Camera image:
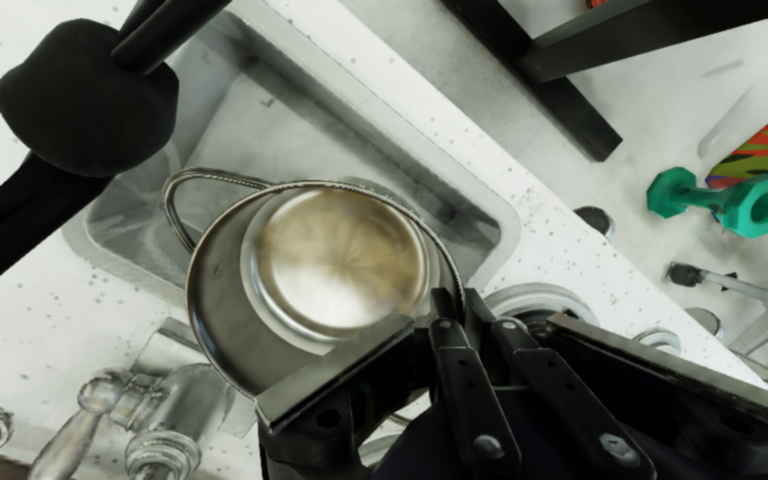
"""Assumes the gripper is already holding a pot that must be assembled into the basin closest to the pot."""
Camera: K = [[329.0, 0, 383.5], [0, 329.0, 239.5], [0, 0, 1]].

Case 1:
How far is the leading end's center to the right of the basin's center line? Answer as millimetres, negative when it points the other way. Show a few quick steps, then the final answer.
Leading end at (343,265), basin at (311,232)
Gap along the axis ≈ 14.4 mm
Pushed straight in, it lands at (342,257)
Its miss has a component of 34.4 px to the right
Scale that way ≈ 1.52 px/mm
Offset = 34.4 / 1.52 = 22.6 mm
Final answer: +22.6
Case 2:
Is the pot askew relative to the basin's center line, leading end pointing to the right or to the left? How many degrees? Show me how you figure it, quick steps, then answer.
Leading end at (343,265)
50 mm back along its center line: (329,306)
If it were straight, that would be at (344,302)
The difference has a component of 14.2 px to the left
At about 2.03 px/mm, that's 14.2 / 2.03 = 7.0 mm
Its rear end leans asin(7.0 / 50) = 8° that way, so its leading end points to the right
Final answer: 8° right
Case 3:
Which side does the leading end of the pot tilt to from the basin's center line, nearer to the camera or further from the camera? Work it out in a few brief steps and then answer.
If it were straight, the pot would be seen about 21° from end-on
It's seen about 25° from end-on
Its rear end leans 25 - 21 = 4° further from the camera, so its leading end points nearer to the camera
Final answer: Nearer
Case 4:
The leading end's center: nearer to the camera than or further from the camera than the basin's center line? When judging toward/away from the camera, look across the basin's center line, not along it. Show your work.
Leading end at (343,265), basin at (311,232)
Gap along the axis ≈ 14.4 mm
Pushed straight in, it lands at (342,257)
Its miss has a component of 21.8 px further from the camera
Scale that way ≈ 1.42 px/mm
Offset = 21.8 / 1.42 = 15.4 mm
Final answer: Further
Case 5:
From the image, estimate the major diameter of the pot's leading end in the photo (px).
165
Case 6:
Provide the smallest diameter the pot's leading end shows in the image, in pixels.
147
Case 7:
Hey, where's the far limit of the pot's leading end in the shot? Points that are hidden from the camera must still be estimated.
(334,333)
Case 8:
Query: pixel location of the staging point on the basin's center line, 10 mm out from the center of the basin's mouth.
(309,236)
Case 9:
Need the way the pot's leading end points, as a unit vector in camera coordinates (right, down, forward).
[0.02, -0.34, 0.94]
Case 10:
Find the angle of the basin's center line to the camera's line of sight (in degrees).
16
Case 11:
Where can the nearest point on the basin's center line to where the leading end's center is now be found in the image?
(309,238)
